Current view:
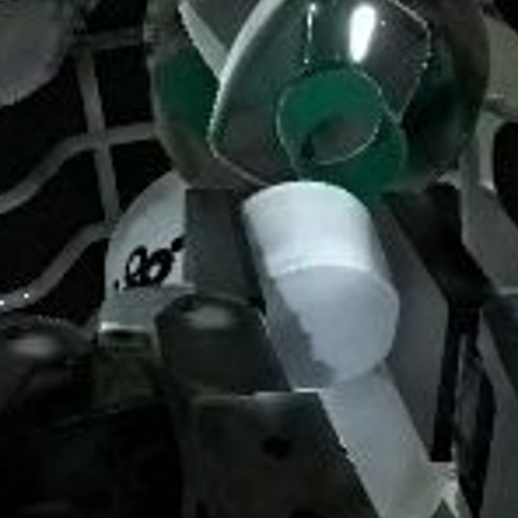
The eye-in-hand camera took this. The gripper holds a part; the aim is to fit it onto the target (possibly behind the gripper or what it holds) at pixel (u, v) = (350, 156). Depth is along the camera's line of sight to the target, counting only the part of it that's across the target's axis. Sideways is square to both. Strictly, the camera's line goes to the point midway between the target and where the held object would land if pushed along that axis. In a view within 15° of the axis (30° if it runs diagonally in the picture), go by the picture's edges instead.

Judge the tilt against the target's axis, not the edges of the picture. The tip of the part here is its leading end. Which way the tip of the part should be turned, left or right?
It should be turned to the left.

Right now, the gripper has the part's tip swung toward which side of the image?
Right

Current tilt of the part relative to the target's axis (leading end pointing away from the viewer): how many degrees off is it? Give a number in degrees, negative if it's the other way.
-6

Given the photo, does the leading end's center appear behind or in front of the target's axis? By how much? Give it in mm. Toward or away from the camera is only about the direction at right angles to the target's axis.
9.6 mm in front

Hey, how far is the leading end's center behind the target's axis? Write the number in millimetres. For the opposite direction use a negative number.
-9.6

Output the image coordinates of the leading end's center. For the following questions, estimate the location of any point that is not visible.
(296, 245)

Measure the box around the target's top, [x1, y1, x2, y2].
[293, 105, 407, 206]

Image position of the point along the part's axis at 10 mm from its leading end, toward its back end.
(307, 290)

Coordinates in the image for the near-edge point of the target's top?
(332, 108)

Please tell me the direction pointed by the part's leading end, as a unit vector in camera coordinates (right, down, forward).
[-0.05, -0.54, 0.84]

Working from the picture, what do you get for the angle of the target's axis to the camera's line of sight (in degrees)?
30

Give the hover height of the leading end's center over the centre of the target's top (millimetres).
35.5

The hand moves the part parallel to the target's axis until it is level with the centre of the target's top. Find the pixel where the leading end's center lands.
(261, 140)

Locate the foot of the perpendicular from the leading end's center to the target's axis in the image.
(402, 264)

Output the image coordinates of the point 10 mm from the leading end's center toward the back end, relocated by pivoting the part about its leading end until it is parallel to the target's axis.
(308, 283)
